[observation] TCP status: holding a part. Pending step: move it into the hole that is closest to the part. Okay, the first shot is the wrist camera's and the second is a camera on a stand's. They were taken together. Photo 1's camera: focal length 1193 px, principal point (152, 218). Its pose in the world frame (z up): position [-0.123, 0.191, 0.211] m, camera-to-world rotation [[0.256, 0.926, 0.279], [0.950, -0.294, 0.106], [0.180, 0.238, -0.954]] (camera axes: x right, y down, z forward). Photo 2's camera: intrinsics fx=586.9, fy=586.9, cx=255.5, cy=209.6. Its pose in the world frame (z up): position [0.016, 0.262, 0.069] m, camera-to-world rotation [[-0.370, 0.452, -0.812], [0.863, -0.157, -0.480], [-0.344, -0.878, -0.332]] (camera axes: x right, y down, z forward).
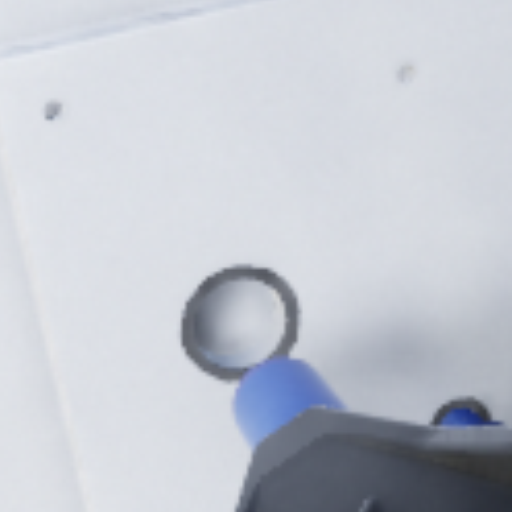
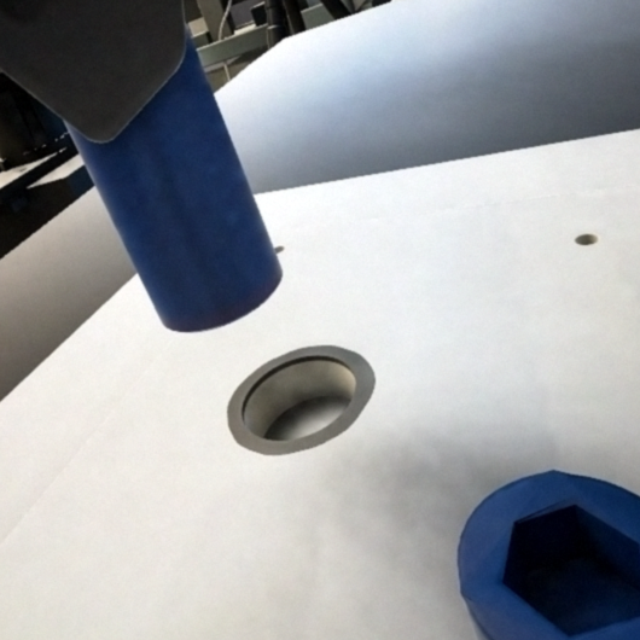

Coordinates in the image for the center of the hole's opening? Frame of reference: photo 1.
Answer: (240, 325)
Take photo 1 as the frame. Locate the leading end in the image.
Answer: (279, 402)
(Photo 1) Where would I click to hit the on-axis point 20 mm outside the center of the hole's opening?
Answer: (271, 365)
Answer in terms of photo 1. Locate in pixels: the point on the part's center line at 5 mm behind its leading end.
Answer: (288, 414)
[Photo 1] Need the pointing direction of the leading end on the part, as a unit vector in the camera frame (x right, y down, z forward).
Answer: [-0.17, -0.23, 0.96]
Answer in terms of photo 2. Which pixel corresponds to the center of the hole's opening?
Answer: (297, 394)
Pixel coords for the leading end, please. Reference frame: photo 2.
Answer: (222, 295)
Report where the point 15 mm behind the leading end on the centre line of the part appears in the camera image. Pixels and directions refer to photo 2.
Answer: (174, 186)
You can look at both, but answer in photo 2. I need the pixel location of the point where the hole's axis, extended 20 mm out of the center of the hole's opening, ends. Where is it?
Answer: (248, 277)
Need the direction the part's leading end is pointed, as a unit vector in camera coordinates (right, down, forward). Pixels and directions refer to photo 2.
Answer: [0.35, 0.88, 0.32]
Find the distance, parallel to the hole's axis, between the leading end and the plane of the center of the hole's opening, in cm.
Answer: 2.1 cm
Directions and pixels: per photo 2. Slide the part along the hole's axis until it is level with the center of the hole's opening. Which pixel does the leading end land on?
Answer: (280, 426)
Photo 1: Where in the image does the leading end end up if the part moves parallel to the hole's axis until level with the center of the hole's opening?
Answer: (246, 356)
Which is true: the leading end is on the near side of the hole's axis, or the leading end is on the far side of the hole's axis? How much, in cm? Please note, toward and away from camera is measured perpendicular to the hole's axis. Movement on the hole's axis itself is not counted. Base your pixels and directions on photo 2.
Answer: 0.5 cm to the near side
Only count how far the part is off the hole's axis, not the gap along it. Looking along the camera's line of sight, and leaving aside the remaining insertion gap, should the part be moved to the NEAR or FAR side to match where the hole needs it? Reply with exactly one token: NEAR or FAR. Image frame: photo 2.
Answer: FAR
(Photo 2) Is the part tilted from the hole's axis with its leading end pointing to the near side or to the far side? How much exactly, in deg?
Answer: 0.8° to the near side
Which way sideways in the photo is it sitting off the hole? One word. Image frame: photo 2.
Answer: left
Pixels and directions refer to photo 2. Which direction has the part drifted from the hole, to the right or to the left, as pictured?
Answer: It has drifted to the left.
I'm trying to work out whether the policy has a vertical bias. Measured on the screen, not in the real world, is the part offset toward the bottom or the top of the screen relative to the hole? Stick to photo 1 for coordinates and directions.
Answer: Bottom
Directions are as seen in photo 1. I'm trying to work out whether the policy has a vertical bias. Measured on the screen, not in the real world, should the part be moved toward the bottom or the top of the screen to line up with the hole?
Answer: Top
